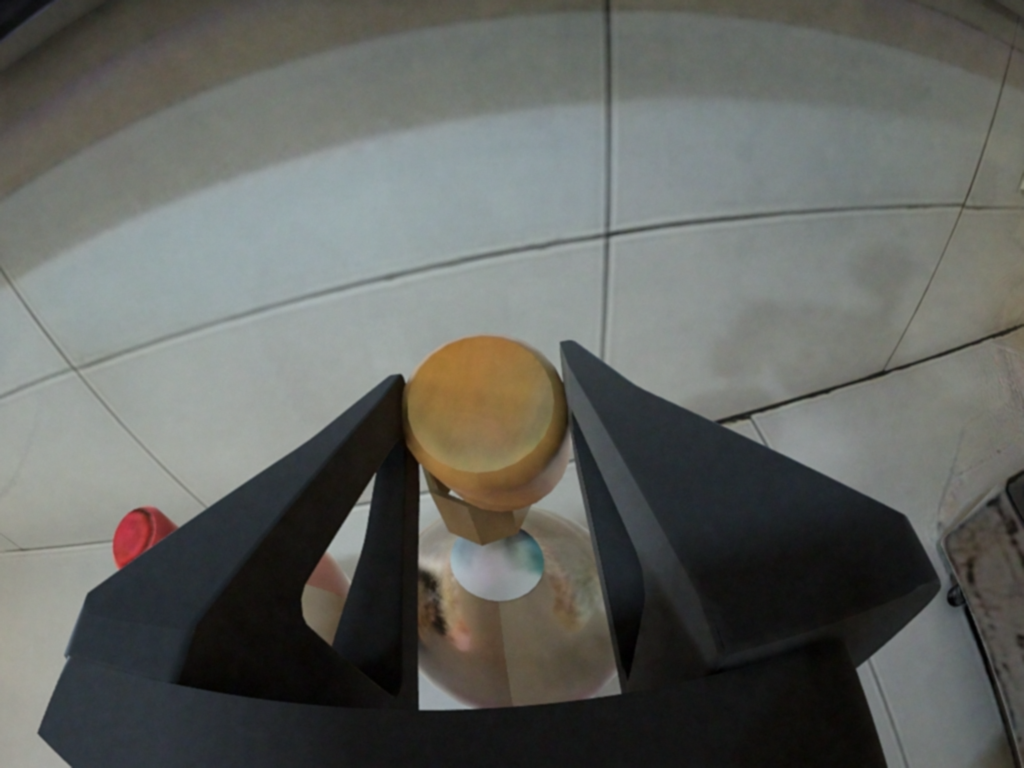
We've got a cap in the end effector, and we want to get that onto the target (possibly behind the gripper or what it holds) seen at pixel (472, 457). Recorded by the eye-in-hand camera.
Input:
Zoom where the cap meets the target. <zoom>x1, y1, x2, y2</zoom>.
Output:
<zoom>390, 310, 680, 600</zoom>
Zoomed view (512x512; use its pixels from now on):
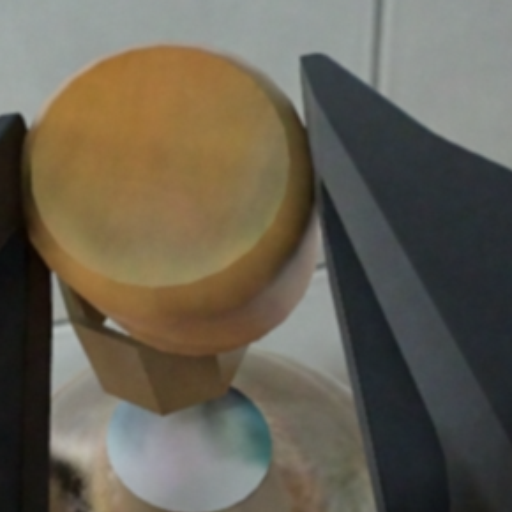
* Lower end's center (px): (197, 237)
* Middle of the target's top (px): (144, 261)
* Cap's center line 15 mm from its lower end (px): (185, 200)
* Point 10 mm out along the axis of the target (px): (133, 222)
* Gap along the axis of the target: 7.6 mm
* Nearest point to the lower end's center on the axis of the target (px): (136, 232)
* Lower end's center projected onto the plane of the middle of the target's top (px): (202, 266)
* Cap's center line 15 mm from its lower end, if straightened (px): (184, 170)
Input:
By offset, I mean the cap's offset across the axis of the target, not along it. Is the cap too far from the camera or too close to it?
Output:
Too close to the camera, by 3.3 mm.
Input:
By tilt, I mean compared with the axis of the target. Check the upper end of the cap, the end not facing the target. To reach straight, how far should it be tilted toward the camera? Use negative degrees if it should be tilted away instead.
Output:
-16°
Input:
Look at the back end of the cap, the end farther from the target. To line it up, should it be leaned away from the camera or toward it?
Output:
Away
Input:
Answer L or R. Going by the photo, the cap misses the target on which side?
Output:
R
